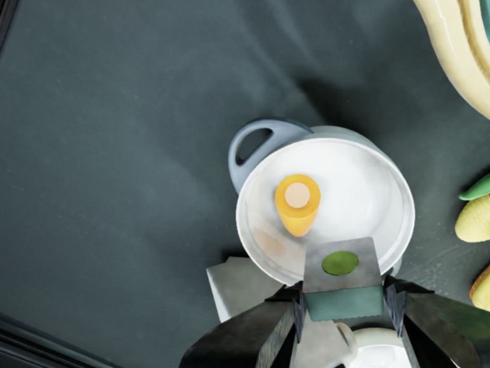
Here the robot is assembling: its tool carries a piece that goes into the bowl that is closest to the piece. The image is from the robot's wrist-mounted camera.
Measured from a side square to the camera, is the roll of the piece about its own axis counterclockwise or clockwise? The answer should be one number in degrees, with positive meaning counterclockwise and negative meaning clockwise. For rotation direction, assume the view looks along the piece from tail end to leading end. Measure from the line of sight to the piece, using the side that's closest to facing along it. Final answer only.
4.9

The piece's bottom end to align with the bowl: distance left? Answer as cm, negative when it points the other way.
0.94

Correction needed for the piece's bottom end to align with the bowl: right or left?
Left

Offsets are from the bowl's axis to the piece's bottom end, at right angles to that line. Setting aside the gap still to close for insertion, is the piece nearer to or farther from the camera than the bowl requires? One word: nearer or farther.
nearer

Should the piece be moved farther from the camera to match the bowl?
Yes

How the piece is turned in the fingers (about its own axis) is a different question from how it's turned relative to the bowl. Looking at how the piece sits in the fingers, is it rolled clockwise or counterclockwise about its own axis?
Counterclockwise

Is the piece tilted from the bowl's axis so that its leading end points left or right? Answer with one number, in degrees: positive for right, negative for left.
0.4

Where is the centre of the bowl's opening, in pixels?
[325, 229]

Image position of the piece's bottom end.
[341, 255]

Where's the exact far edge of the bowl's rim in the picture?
[328, 290]

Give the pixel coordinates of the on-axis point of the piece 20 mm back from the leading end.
[342, 279]

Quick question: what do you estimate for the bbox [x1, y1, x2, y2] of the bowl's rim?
[239, 140, 412, 290]

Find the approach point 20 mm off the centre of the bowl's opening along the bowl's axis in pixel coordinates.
[325, 248]

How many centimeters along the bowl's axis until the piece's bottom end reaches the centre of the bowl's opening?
2.95 cm

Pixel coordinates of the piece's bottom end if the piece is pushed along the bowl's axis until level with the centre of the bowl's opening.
[339, 227]
